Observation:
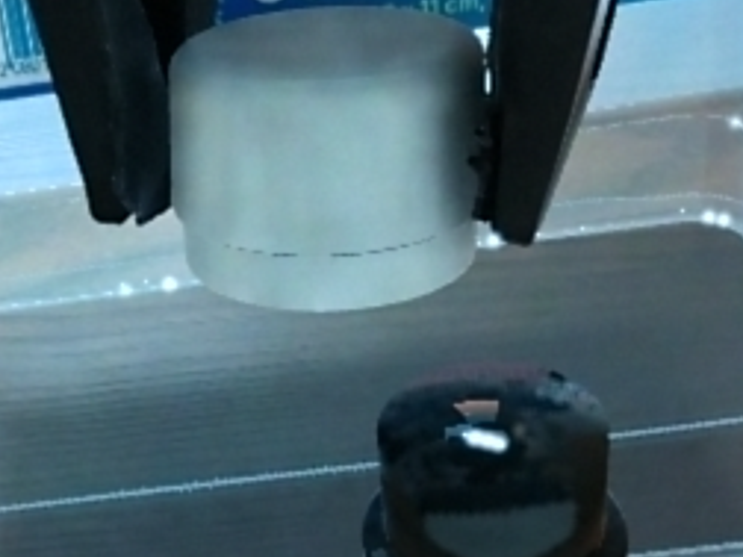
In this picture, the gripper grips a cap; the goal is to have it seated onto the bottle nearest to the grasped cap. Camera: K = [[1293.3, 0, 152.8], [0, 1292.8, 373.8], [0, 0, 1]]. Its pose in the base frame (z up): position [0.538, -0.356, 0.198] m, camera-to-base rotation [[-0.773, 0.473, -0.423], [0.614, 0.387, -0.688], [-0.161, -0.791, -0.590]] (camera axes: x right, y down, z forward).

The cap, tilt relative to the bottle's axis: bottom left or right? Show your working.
Bottom at [328, 250]
20 mm back along its center line: [324, 53]
If it were straight, that would be at [311, 65]
The difference has a component of 12.1 px right
At about 10.92 px/mm, that's 12.1 / 10.92 = 1.1 mm
Its top leans asin(1.1 / 20) = 3° that way, so its bottom points left
=> Left

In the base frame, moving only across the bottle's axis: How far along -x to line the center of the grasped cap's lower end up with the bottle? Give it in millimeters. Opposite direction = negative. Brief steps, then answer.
Move right ≈ 15.5 mm, along [-0.70, 0.72, 0.00]
Move farther from the camera ≈ -2.5 mm, along [-0.72, -0.70, 0.00]
x: 15.5 × -0.7 + -2.5 × -0.72 = -9.0 mm
=> 9.0

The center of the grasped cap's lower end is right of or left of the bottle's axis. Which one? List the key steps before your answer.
Bottom at [328, 250], bottle at [490, 427]
Gap along the axis ≈ 22.0 mm
Pushed straight on, it lands at [344, 419]
Its miss has a component of 145.1 px left
Scale that way ≈ 9.38 px/mm
Offset = 145.1 / 9.38 = 15.5 mm
=> Left

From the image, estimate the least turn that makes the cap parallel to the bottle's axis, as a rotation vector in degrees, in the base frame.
[-4, 9, 0]

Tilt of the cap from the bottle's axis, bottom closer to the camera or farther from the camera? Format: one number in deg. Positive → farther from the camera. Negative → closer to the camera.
-9

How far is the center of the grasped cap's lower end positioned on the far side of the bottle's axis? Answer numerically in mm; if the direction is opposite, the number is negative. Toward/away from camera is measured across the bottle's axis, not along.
2.5

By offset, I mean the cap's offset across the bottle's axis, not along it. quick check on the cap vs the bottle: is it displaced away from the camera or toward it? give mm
away from the camera, 2.5 mm

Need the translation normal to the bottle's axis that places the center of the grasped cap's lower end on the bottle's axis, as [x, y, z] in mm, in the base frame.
[-9.0, 12.8, 0.0]
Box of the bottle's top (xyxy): [377, 360, 611, 504]
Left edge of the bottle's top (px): [375, 432]
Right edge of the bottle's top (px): [609, 422]
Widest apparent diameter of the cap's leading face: 290 px
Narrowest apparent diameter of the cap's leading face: 114 px
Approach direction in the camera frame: [0.16, 0.79, 0.59]
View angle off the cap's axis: 67°
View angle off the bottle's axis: 50°
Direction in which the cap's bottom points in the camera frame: [0.09, 0.88, 0.47]
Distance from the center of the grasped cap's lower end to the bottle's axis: 15.7 mm
